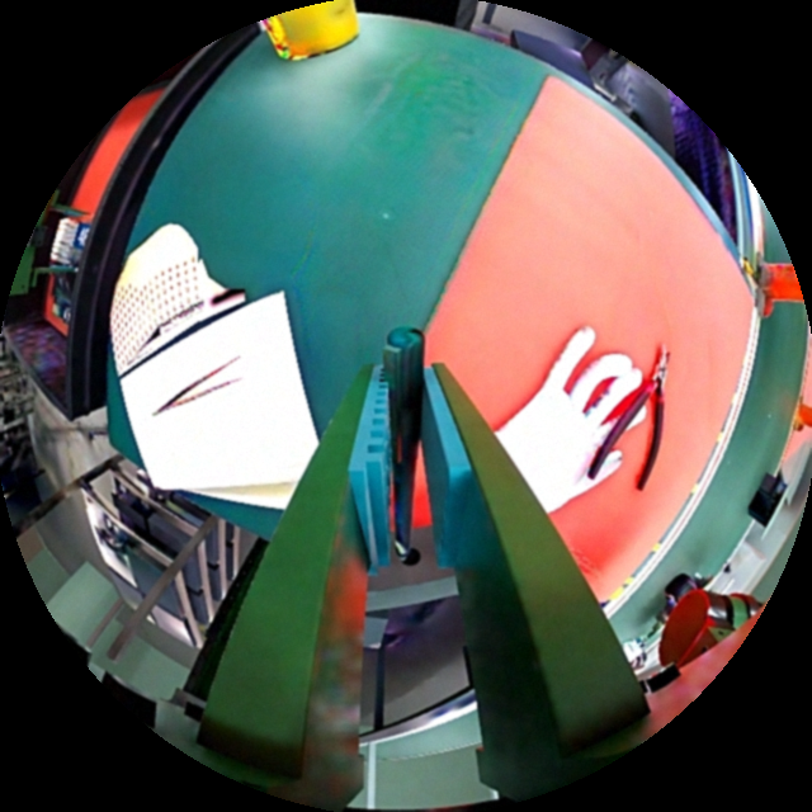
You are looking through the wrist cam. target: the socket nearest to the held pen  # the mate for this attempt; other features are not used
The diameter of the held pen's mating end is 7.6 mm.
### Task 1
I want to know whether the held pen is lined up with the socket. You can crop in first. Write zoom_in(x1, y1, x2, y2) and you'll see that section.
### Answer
zoom_in(340, 500, 470, 630)
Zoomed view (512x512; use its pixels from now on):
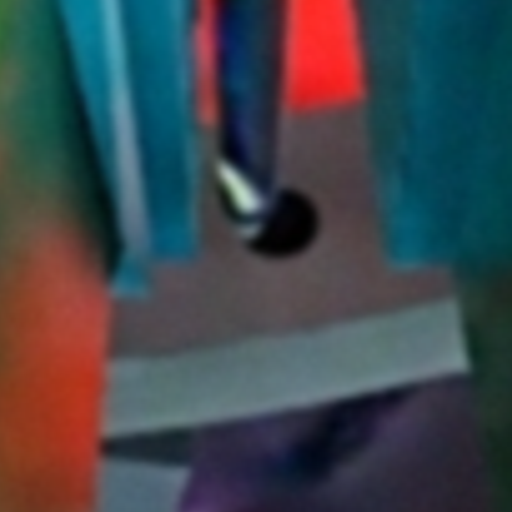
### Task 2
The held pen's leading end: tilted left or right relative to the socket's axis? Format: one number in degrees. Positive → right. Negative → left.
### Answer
-1
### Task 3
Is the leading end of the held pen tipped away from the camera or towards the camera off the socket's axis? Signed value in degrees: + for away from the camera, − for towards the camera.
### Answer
7
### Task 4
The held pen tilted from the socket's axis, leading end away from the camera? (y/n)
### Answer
yes
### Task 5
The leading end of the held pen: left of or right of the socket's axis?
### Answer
left
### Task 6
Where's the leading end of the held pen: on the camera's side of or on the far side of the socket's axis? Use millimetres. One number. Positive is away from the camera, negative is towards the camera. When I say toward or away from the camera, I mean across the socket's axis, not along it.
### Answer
-4.1
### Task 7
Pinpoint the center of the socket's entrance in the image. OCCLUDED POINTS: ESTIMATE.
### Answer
(277, 221)
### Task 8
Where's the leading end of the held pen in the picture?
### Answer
(248, 233)
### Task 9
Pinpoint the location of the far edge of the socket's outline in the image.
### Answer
(276, 186)
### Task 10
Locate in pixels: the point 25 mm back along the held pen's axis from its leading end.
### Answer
(249, 176)
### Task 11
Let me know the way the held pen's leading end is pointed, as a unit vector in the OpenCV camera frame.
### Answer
[-0.01, 0.76, 0.65]
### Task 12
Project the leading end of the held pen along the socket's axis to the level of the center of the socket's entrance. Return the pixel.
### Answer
(248, 244)
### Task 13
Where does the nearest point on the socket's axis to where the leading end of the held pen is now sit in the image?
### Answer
(277, 210)
